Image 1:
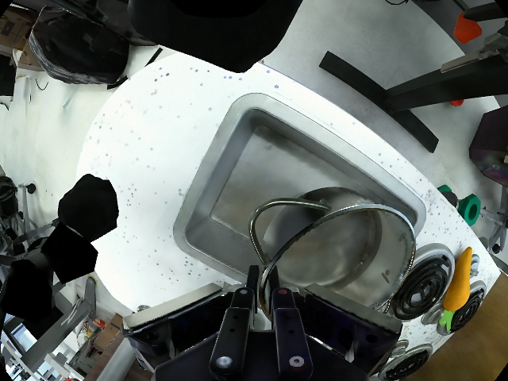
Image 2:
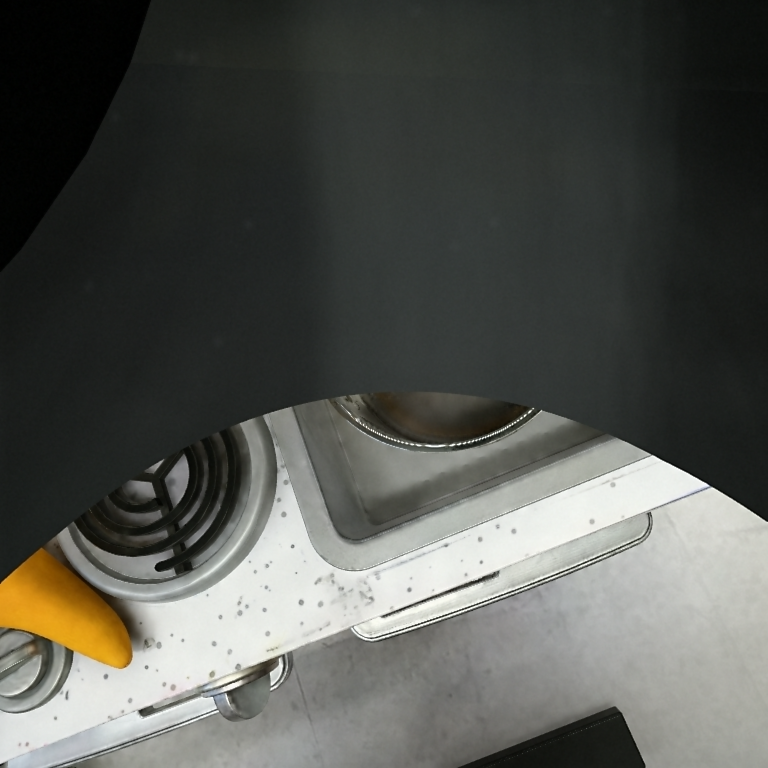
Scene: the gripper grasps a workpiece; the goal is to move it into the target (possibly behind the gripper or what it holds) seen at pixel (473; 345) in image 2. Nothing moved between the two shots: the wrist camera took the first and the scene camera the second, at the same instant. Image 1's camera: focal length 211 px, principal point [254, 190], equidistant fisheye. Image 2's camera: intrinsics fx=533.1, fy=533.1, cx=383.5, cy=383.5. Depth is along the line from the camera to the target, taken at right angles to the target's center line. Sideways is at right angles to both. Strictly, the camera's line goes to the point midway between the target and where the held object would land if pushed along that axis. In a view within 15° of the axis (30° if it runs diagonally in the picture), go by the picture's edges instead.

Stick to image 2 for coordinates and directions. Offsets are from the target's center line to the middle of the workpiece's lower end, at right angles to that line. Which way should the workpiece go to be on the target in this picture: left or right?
right

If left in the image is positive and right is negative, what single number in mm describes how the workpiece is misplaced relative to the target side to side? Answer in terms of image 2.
+9.6 mm

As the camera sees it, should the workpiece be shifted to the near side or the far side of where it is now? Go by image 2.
the far side

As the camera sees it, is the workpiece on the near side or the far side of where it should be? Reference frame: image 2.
the near side

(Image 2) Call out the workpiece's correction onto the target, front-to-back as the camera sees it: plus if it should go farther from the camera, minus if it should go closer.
+6.5 mm

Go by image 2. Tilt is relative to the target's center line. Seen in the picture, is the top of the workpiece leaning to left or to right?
left

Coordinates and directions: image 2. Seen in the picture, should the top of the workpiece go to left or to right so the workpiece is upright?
right

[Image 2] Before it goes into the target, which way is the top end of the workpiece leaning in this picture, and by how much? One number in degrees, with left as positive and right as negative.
9°

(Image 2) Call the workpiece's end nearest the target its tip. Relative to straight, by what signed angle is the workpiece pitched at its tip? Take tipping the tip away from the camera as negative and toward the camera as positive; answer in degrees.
-3°

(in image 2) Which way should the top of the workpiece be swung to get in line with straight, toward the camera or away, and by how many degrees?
Away from the camera, 3°

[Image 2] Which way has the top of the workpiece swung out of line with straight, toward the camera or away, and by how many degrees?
Toward the camera, 3°
